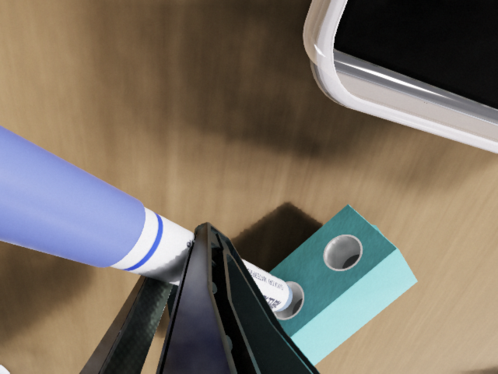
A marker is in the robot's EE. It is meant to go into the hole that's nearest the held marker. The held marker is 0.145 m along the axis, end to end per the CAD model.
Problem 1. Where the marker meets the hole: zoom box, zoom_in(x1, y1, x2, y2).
zoom_in(250, 250, 350, 350)
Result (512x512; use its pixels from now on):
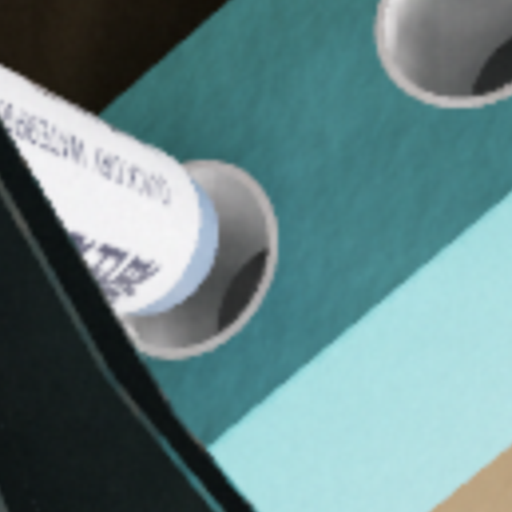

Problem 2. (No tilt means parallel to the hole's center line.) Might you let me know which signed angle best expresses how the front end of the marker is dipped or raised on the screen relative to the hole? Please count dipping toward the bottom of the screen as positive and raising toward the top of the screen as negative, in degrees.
-4°

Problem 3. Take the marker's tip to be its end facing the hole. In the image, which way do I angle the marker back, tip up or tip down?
Tip down

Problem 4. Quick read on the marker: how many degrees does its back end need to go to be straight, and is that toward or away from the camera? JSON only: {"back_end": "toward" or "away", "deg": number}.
{"back_end": "away", "deg": 9}

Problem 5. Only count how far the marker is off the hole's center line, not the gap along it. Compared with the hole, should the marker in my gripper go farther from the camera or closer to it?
It should go closer to the camera.

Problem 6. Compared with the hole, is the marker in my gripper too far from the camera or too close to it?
It's too far from the camera.

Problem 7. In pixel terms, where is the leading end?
(152, 240)

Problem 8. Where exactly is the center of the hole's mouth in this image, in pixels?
(186, 256)

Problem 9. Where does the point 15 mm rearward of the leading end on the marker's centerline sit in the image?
(90, 216)

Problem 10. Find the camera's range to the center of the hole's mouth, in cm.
17.1 cm

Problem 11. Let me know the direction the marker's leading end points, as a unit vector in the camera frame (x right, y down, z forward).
[0.48, 0.43, 0.76]

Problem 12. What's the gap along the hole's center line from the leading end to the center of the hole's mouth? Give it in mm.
3.6 mm

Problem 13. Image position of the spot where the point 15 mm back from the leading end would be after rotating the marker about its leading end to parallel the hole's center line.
(76, 195)

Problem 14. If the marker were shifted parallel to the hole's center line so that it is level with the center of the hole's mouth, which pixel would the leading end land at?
(169, 250)

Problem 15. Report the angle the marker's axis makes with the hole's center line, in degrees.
10°
